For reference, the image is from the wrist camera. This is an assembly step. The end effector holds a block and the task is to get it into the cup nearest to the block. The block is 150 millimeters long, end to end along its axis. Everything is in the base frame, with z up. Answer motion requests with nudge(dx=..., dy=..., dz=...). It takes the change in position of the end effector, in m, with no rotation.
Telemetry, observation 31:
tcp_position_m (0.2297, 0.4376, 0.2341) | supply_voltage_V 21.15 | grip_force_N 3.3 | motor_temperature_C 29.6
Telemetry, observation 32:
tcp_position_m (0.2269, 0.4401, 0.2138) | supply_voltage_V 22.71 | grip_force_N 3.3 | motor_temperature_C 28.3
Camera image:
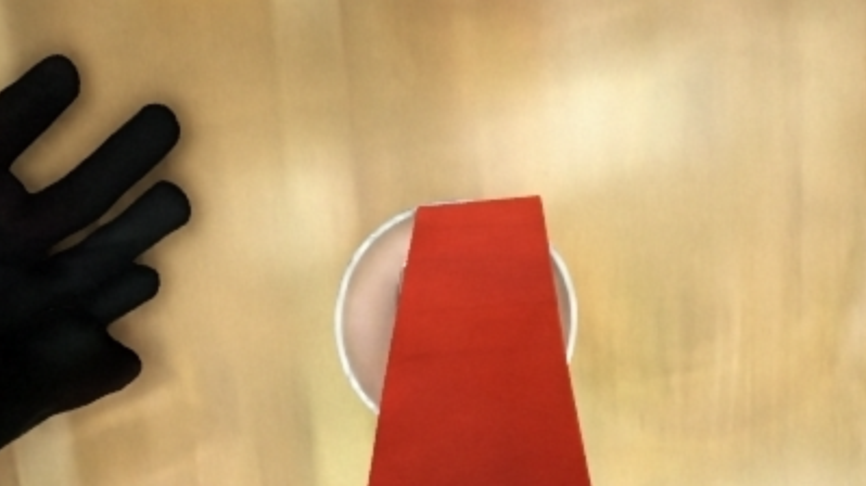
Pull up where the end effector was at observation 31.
(0.2297, 0.4376, 0.2341)
